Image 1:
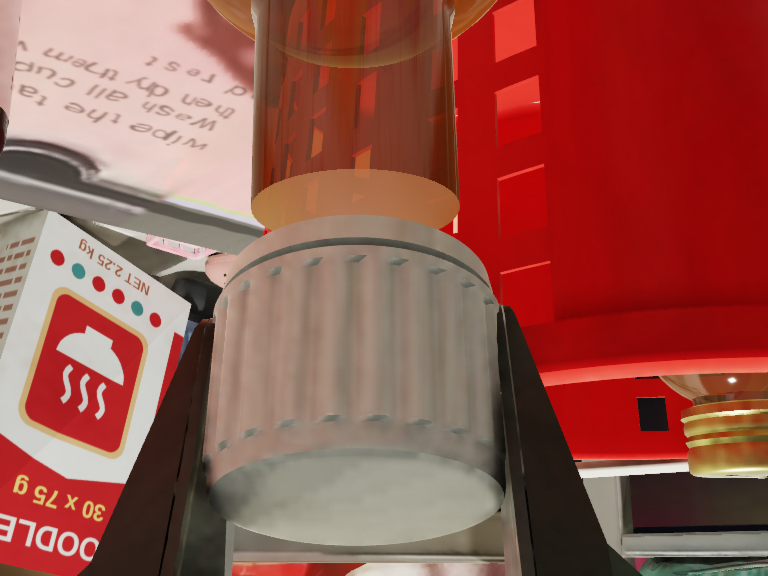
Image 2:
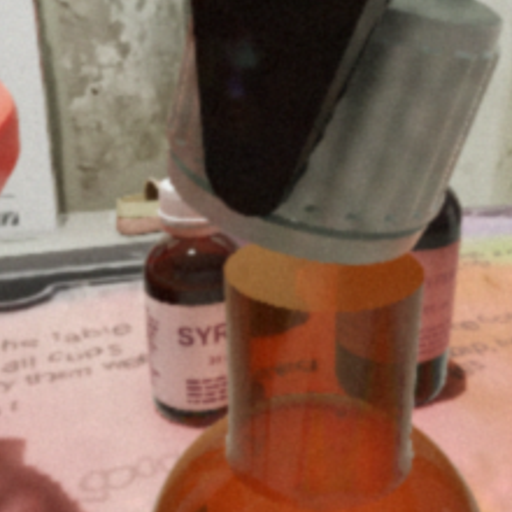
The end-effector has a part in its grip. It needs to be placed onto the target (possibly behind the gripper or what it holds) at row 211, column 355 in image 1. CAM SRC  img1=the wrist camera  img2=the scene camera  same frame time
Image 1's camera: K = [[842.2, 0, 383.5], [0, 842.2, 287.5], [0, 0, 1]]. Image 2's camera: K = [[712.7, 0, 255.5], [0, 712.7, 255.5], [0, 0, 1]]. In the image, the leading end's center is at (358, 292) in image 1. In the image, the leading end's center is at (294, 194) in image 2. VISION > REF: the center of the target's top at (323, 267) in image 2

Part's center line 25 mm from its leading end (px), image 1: (357, 500)
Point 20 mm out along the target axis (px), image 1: (358, 383)
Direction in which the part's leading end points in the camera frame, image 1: [-0.01, -0.84, 0.54]
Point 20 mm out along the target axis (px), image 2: (327, 101)
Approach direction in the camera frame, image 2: [0.01, 0.92, 0.38]
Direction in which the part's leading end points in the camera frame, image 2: [-0.24, 0.84, 0.49]
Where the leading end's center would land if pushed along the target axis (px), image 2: (293, 261)
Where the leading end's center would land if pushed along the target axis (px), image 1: (357, 223)
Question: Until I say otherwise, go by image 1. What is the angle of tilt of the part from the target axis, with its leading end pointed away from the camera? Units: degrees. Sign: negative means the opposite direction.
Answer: 17
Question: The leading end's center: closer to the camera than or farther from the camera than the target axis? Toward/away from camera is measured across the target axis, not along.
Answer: Farther
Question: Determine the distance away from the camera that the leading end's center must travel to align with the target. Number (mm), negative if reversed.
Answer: -4
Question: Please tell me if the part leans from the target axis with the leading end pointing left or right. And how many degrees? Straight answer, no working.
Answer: Right, 1°
